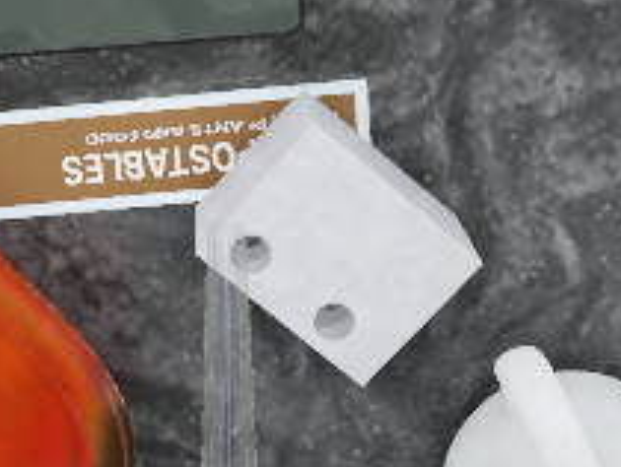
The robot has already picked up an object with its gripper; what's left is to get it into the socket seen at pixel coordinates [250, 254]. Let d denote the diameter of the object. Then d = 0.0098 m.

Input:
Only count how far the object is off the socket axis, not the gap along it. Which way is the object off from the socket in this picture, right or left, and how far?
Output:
Left, 5.9 mm
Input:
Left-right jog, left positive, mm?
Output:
-5.9 mm
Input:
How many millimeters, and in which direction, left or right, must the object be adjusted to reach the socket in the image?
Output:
5.9 mm, right
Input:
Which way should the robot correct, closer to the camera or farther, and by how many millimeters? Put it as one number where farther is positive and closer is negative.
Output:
+8.8 mm
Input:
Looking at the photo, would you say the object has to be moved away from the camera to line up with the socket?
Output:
Yes
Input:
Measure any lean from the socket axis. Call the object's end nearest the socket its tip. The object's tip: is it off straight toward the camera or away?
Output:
Toward, by 5°.
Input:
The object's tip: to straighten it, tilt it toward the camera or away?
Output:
Away, by 5°.
